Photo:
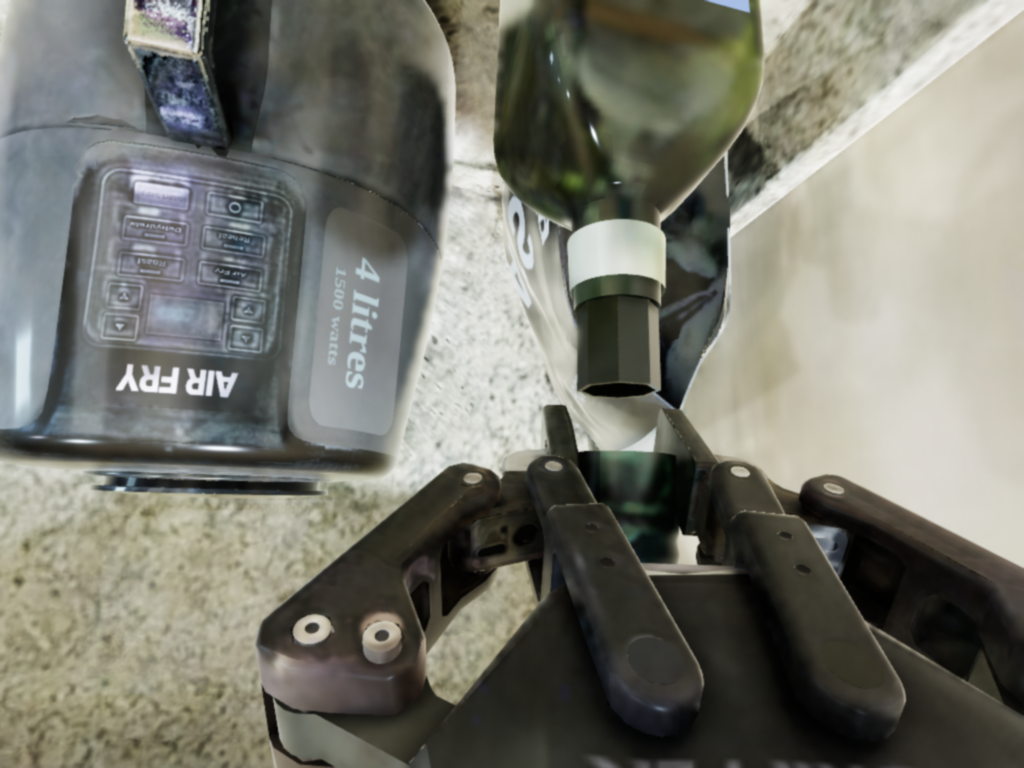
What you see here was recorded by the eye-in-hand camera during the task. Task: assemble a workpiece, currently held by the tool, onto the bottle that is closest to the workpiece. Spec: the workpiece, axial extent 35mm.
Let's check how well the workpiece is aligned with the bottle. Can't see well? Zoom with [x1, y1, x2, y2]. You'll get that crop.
[510, 330, 770, 590]
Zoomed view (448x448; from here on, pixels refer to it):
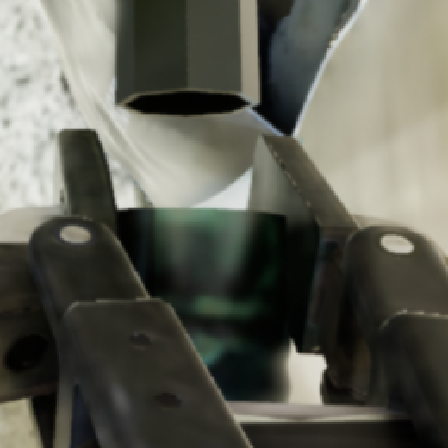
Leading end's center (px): (189, 216)
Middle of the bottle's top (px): (186, 104)
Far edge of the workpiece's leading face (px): (189, 223)
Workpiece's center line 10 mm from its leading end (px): (190, 278)
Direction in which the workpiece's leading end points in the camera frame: [0.03, -0.98, 0.21]
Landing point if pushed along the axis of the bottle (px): (187, 91)
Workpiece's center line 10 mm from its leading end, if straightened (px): (190, 278)
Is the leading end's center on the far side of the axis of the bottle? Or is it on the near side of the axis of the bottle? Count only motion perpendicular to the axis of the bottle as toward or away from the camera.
Near side
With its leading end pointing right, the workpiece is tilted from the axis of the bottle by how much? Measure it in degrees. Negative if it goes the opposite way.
0
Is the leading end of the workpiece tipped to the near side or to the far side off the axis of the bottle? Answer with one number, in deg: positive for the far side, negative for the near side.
0
